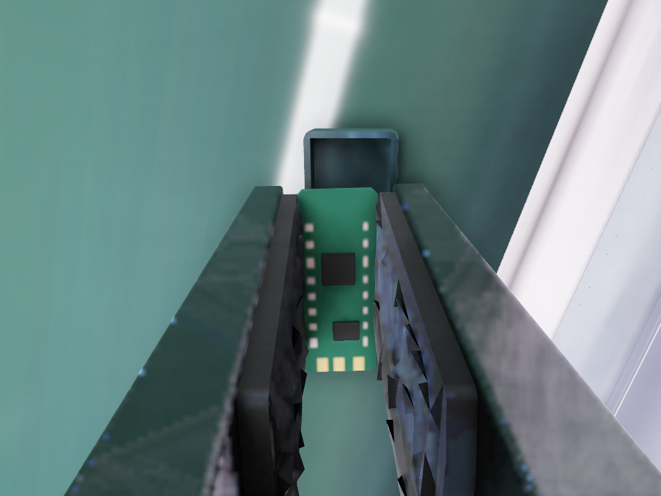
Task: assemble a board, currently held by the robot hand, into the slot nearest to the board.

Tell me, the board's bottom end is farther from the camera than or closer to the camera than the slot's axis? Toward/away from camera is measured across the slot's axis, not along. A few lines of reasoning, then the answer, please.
Leading end at (338, 283), slot at (350, 231)
Gap along the axis ≈ 14.8 mm
Pushed straight in, it lands at (349, 250)
Its miss has a component of 18.3 px farther from the camera
Scale that way ≈ 5.58 px/mm
Offset = 18.3 / 5.58 = 3.3 mm
So: farther

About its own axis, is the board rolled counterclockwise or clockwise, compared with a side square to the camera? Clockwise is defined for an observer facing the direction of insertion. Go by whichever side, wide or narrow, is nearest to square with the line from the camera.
clockwise

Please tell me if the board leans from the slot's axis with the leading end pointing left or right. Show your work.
Leading end at (338, 283)
10 mm back along its center line: (340, 317)
If it were straight, that would be at (328, 313)
The difference has a component of 13.1 px right
At about 7.82 px/mm, that's 13.1 / 7.82 = 1.7 mm
Its rear end leans asin(1.7 / 10) = 10° that way, so its leading end points left
So: left

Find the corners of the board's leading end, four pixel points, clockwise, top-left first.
(295, 189), (377, 186), (375, 365), (304, 367)

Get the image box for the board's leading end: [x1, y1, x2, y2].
[295, 186, 377, 367]

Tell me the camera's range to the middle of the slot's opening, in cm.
9.2 cm
